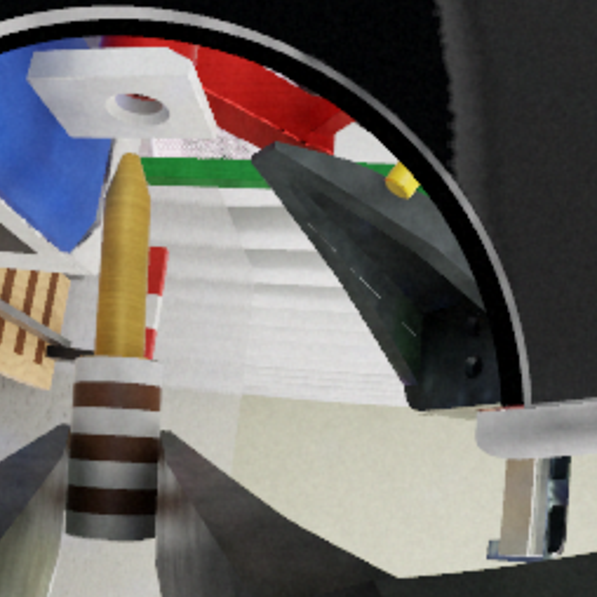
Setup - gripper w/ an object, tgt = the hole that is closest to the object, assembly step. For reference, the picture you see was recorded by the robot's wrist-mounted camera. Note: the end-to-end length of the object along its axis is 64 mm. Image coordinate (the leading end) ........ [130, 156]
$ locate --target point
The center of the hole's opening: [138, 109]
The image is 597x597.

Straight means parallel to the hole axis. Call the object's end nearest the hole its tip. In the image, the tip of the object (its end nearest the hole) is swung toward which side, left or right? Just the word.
left

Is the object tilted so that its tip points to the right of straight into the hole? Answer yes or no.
no

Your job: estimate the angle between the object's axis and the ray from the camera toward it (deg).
66 degrees

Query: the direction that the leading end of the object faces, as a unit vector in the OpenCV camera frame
[0.04, -0.93, 0.37]

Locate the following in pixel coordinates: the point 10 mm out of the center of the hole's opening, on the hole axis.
[127, 160]

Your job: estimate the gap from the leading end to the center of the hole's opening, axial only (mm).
8 mm

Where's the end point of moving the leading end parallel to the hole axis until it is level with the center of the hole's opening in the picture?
[138, 115]
